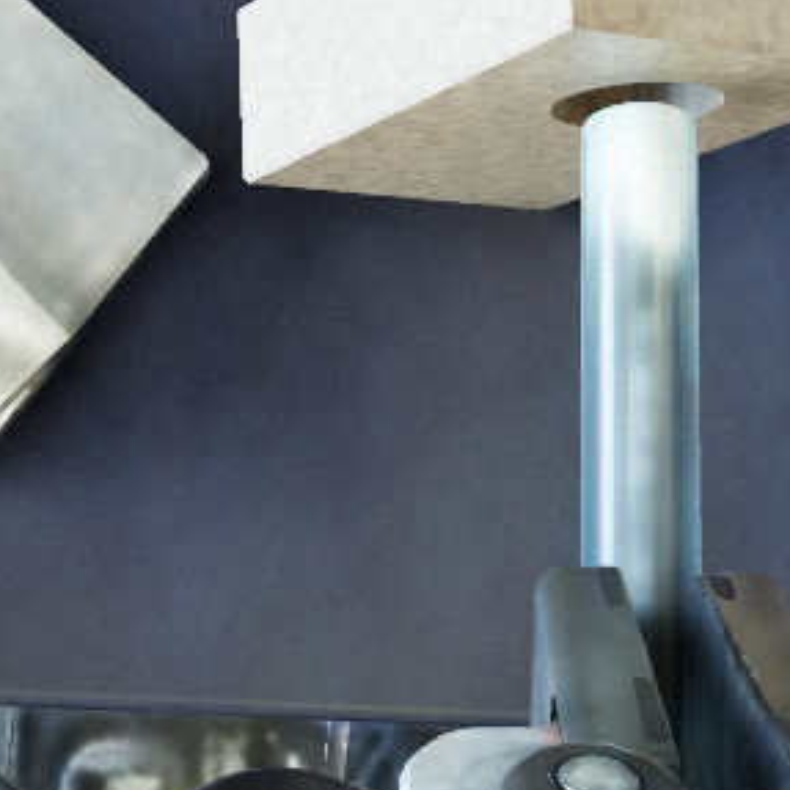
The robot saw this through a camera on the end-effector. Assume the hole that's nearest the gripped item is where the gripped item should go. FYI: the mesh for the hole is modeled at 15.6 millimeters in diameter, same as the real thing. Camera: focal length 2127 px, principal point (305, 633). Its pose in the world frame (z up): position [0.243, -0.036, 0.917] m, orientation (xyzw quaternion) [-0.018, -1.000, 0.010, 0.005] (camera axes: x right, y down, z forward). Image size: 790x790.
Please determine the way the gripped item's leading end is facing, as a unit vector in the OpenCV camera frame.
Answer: [0.03, -0.98, 0.19]
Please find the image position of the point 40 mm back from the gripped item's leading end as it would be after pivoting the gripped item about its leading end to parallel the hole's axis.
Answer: (656, 576)
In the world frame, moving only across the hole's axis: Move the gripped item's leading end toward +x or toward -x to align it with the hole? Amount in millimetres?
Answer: -x, 0.8 mm
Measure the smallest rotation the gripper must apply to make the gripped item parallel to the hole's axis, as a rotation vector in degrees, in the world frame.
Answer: [-10, 0, 4]
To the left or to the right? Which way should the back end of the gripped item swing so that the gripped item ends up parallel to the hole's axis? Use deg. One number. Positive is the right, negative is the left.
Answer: 2
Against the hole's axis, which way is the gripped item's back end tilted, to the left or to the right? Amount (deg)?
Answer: left, 2 degrees
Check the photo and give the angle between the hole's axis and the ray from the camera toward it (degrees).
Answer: 75 degrees
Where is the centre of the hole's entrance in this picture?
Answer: (636, 105)
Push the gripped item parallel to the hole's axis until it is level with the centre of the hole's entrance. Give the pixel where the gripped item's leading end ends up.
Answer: (637, 90)
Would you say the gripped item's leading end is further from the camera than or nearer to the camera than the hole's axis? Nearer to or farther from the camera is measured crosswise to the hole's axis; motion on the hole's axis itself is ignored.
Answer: nearer
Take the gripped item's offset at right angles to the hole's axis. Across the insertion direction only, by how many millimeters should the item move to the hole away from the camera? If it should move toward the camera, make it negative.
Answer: +5.3 mm
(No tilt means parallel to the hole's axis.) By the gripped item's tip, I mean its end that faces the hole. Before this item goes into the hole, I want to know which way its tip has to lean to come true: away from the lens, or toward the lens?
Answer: Toward the lens
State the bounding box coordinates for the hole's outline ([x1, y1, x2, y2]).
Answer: [550, 81, 724, 128]
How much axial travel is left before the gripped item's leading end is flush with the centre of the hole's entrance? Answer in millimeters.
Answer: 3.0 mm
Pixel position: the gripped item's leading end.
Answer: (639, 124)
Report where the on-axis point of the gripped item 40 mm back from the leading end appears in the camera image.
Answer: (640, 565)
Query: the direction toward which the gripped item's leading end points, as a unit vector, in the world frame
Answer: [-0.06, -0.98, -0.17]
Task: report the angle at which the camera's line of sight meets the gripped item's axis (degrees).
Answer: 66 degrees
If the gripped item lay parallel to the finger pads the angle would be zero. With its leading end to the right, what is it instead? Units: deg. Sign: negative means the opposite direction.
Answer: 0
